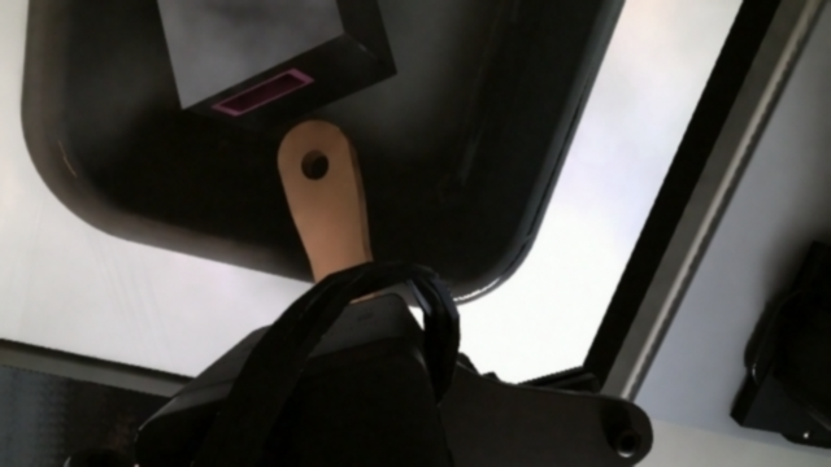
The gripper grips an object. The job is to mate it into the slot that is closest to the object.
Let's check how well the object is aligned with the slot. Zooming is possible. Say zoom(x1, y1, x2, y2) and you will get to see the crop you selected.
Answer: zoom(120, 0, 430, 310)
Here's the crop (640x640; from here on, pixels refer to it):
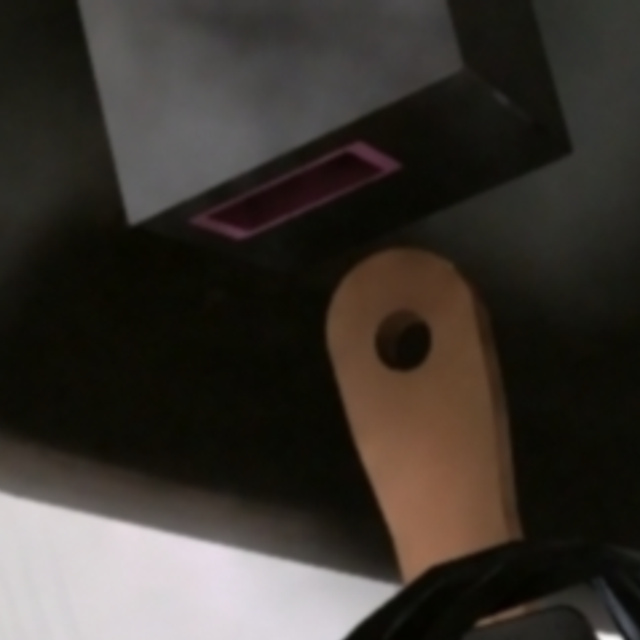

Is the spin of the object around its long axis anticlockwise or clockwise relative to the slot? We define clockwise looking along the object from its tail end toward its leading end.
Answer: clockwise

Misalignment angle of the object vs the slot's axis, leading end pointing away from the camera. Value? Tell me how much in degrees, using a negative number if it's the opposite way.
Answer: 1

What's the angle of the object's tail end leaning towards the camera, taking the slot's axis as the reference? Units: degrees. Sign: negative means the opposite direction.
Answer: 1

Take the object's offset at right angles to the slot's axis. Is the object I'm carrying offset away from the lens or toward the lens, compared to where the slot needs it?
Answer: It's offset away from the lens.

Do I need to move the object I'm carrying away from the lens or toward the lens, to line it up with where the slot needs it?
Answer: I need to move it toward the lens.
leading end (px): (391, 258)
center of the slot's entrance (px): (295, 193)
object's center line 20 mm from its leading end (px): (423, 388)
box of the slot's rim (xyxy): [204, 150, 386, 232]
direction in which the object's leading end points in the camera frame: [-0.26, -0.96, 0.13]
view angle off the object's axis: 69°
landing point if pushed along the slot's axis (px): (376, 201)
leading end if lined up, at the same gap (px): (311, 254)
